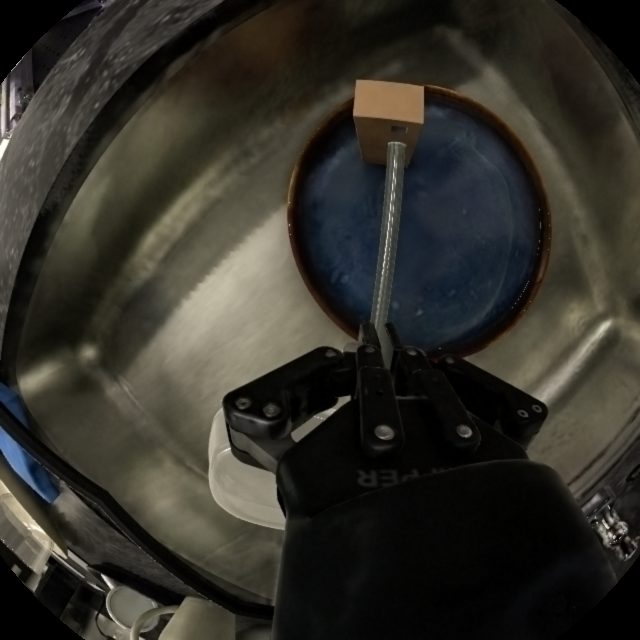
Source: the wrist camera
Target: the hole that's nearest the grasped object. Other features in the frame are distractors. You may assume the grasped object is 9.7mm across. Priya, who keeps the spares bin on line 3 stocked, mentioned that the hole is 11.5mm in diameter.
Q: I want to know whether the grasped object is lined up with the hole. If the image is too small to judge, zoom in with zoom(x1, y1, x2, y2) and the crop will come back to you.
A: zoom(340, 110, 440, 210)
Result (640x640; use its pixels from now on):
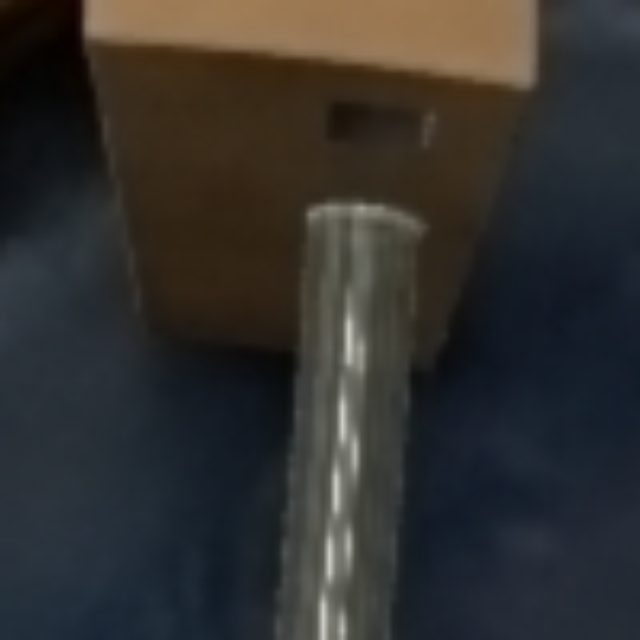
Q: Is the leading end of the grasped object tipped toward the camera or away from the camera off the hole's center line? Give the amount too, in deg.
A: toward, 4 degrees
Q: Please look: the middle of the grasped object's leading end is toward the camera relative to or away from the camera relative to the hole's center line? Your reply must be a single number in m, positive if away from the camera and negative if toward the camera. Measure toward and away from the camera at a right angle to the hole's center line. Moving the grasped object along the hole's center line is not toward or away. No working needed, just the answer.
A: -0.0066
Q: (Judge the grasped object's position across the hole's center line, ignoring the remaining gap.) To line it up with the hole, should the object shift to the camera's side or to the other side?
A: the other side
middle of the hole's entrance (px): (363, 220)
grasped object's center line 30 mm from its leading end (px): (340, 537)
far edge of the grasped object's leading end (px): (361, 236)
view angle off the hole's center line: 67 degrees
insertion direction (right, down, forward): [0.10, -0.96, -0.27]
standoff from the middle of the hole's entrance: 0.0028 m
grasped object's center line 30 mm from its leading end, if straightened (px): (336, 532)
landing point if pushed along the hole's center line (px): (364, 193)
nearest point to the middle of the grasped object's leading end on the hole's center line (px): (361, 246)
